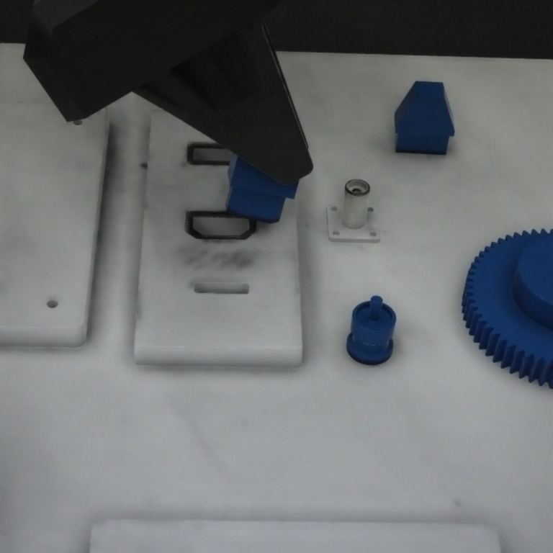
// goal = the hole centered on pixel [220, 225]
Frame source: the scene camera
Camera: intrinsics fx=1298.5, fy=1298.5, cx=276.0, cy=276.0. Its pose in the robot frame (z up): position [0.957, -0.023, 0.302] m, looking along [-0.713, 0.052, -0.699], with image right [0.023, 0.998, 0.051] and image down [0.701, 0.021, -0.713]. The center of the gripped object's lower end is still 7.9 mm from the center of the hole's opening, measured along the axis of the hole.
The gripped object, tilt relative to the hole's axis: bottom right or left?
Left
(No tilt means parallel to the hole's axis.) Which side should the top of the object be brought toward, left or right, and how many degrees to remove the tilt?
Left, 12°
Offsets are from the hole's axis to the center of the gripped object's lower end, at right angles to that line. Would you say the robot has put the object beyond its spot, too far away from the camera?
No
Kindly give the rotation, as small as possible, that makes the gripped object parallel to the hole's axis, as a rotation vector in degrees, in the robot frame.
[12, 18, 0]
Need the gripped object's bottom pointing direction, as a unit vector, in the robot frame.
[0.31, -0.21, -0.93]
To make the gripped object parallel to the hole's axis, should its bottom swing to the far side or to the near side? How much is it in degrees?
19 degrees to the far side
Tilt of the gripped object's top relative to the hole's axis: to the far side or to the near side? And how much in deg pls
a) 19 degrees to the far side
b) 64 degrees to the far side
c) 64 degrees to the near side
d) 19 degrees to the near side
a
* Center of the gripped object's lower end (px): (252, 214)
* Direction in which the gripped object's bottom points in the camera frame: [-0.25, 0.87, 0.42]
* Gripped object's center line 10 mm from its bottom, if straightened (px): (253, 191)
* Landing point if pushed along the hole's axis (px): (251, 233)
